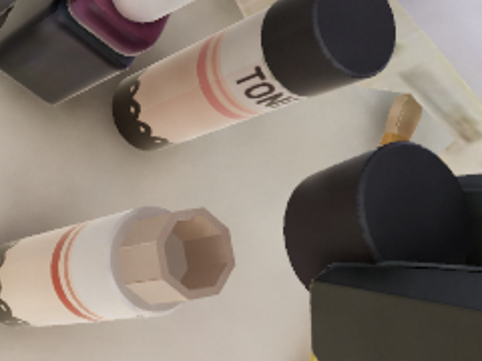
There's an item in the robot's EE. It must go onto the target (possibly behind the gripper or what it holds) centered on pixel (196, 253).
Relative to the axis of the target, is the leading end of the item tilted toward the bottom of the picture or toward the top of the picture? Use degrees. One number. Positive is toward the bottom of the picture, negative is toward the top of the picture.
6
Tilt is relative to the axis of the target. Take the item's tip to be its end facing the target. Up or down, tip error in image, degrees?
Down 6°
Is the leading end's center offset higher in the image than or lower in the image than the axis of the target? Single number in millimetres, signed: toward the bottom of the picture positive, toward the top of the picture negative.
2
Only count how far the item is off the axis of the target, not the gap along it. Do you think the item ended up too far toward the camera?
No
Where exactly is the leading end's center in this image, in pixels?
[337, 240]
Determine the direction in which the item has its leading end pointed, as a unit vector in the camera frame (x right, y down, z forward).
[-0.50, 0.18, 0.85]
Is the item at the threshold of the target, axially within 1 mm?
No
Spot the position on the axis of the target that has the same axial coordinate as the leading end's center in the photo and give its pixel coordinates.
[306, 234]
